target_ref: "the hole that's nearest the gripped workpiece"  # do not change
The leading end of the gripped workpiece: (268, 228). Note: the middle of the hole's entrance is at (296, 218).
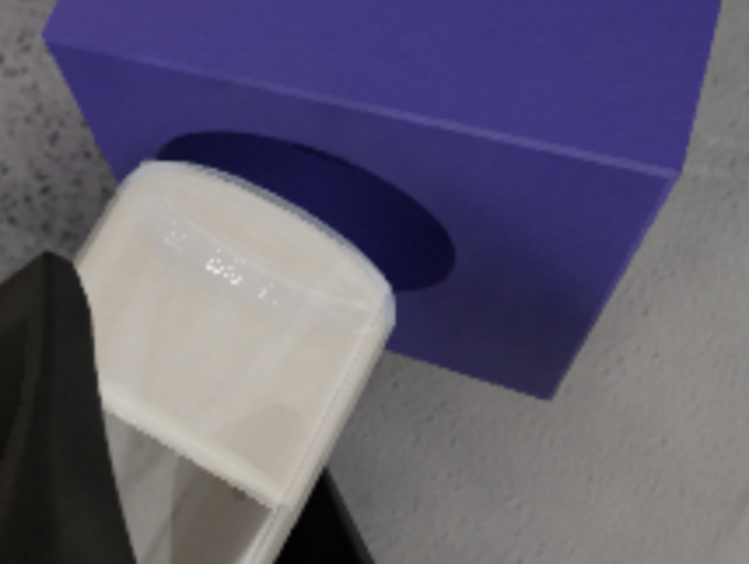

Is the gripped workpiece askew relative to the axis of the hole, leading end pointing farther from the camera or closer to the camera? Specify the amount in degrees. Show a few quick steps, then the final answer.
If it were straight, the gripped workpiece would be seen about 68° from end-on
It's seen about 75° from end-on
Its tail end leans 75 - 68 = 7° farther from the camera, so its leading end points closer to the camera
Answer: 7° closer

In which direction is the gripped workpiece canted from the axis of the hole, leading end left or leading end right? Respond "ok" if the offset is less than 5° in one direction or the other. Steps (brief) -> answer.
Leading end at (268, 228)
30 mm back along its center line: (167, 409)
If it were straight, that would be at (192, 419)
The difference has a component of 27.3 px left
At about 7.31 px/mm, that's 27.3 / 7.31 = 3.7 mm
Its tail end leans asin(3.7 / 30) = 7° that way, so its leading end points right
Answer: Right

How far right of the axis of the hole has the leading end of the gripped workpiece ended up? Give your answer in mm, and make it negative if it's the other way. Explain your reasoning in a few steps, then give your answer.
Leading end at (268, 228), hole at (296, 218)
Gap along the axis ≈ 2.8 mm
Pushed straight in, it lands at (274, 212)
Its miss has a component of 22.9 px left
Scale that way ≈ 6.91 px/mm
Offset = 22.9 / 6.91 = 3.3 mm
Answer: -3.3
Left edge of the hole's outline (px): (153, 164)
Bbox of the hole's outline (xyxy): [153, 131, 455, 291]
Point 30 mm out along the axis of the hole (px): (223, 408)
